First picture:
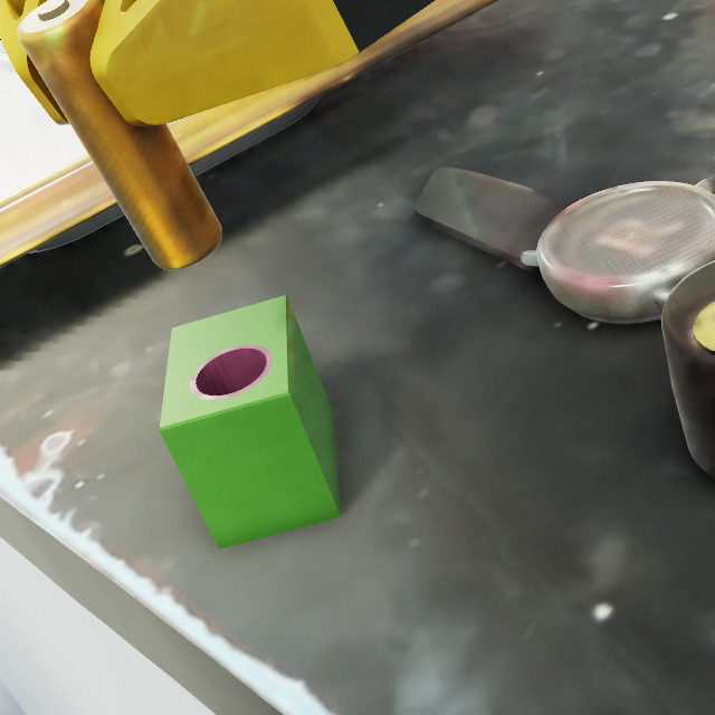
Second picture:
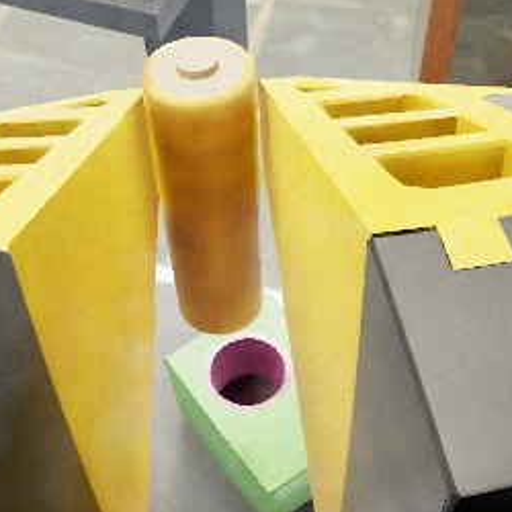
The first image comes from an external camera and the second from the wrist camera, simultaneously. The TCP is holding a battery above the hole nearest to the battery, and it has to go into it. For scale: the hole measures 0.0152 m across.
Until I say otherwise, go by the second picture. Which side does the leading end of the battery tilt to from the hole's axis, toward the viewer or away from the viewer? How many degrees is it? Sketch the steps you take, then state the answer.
Leading end at (221, 302)
50 mm back along its center line: (196, 60)
If it were straight, that would be at (196, 96)
The difference has a component of 38.0 px away from the viewer
At about 5.93 px/mm, that's 38.0 / 5.93 = 6.4 mm
Its back end leans asin(6.4 / 50) = 7° that way, so its leading end points toward the viewer
Answer: 7° toward
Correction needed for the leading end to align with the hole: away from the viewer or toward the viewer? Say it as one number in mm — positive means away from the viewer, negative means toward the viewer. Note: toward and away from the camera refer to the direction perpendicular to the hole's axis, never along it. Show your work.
The second picture: leading end at (221, 302), hole at (247, 371)
The first picture: leading end at (189, 246), hole at (231, 371)
Let g be the gap along the axis, d the offset away from the second picture's camera, and s the offset to the right in the second picture
s ≈ -3.6 mm
In the second picture it looks 11.9 mm out along the axis: 0.38 g + 0.92 d + 0.03 s = 11.9
In the first picture it looks 24.3 mm out along the axis: 0.85 g - 0.38 d + 0.38 s = 24.3
Solving: g = 30.4 mm, d = 0.5 mm
Answer: -0.5
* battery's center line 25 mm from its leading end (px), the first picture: (125, 136)
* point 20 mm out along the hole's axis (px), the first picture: (195, 290)
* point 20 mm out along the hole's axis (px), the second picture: (244, 329)
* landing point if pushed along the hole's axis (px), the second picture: (229, 371)
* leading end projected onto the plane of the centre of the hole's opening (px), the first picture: (244, 373)
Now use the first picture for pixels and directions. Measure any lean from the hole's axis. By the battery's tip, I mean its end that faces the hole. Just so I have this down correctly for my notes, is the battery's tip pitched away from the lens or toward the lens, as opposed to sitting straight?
Away
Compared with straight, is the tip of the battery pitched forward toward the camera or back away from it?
The tip is pitched back away from the camera.
